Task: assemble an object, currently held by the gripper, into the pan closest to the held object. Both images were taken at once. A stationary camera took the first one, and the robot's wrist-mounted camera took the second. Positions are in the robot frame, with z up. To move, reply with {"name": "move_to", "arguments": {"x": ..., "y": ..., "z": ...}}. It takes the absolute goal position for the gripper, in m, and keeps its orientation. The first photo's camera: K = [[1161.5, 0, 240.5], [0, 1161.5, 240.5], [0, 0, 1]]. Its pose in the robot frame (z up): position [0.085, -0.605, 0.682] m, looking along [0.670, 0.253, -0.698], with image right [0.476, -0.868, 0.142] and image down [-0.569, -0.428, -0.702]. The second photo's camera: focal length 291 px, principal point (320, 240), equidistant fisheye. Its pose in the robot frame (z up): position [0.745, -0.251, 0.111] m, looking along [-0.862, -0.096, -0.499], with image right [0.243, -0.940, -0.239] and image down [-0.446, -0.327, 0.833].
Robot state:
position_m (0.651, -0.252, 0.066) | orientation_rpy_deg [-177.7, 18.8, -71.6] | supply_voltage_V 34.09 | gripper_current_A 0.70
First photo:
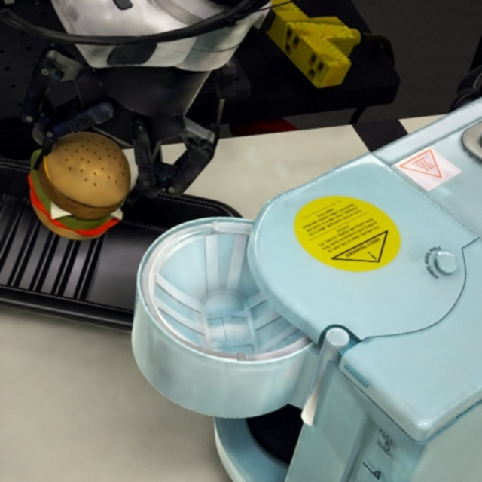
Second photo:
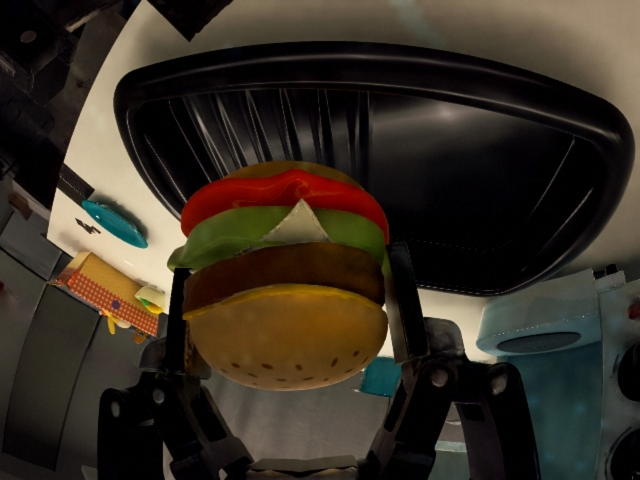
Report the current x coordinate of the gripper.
0.651
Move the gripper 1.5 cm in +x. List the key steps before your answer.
Now at (0.651, -0.252, 0.066)
Move by (0.015, 0.000, 0.000)
x: 0.651 + 0.015 = 0.666
y: -0.252 + 0.000 = -0.252
z: 0.066 + 0.000 = 0.066
Final answer: {"name": "move_to", "arguments": {"x": 0.666, "y": -0.252, "z": 0.066}}
